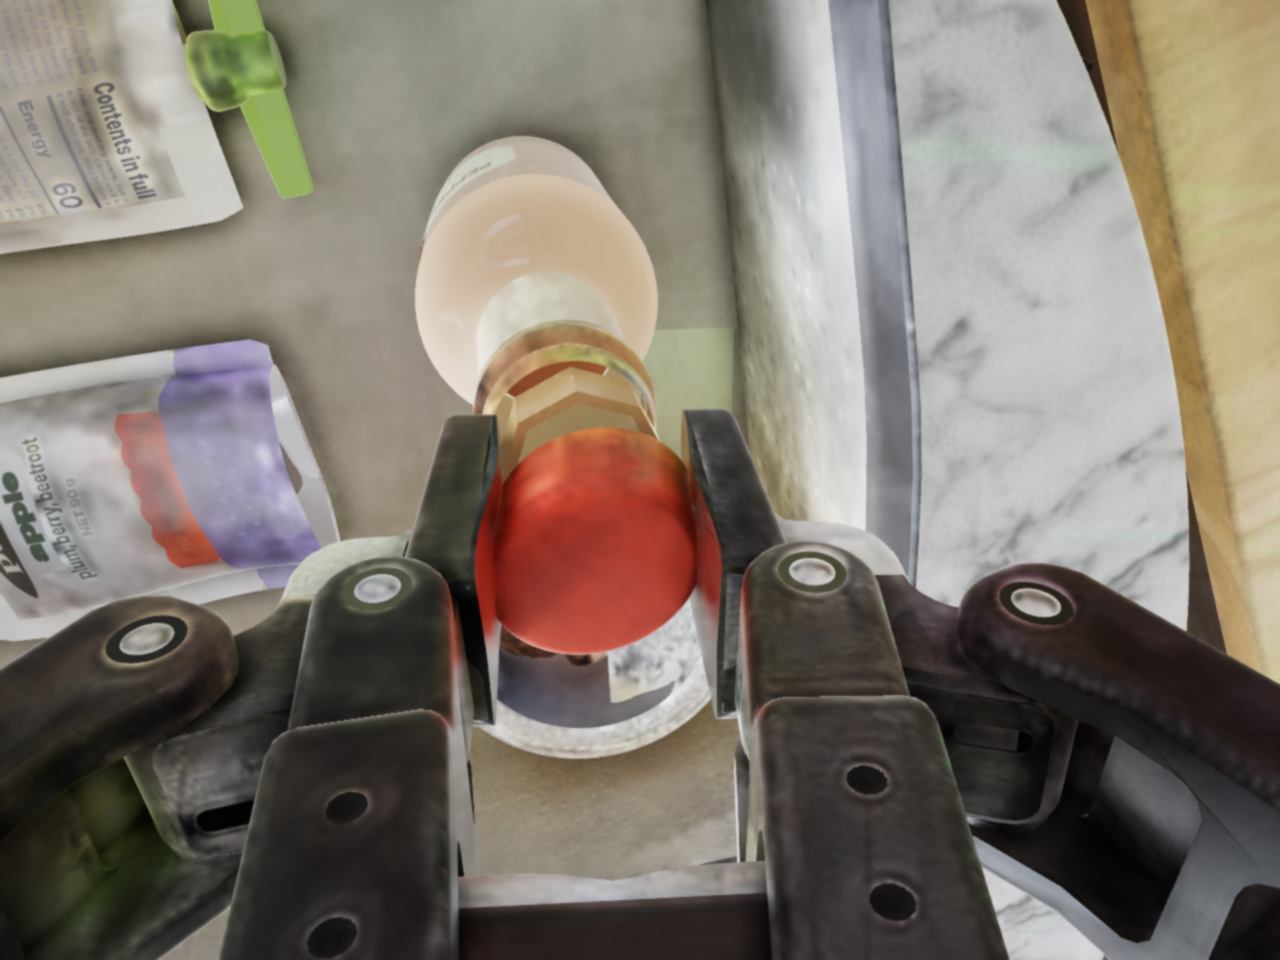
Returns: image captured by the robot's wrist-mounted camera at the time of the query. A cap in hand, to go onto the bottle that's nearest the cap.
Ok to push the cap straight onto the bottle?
No. Swing the cap's tail end 4° right and 4° towards the camera, pivoting on its leading end. Move the cap 5.2 mm towards the camera. Then slide it straight on.
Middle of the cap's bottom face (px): x=594, y=513
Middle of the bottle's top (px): x=586, y=470
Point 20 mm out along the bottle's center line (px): x=606, y=544
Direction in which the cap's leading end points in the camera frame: [-0.10, -0.49, 0.87]
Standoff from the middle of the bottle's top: 1.9 mm
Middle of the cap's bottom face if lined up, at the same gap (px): x=588, y=476
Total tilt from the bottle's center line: 6°
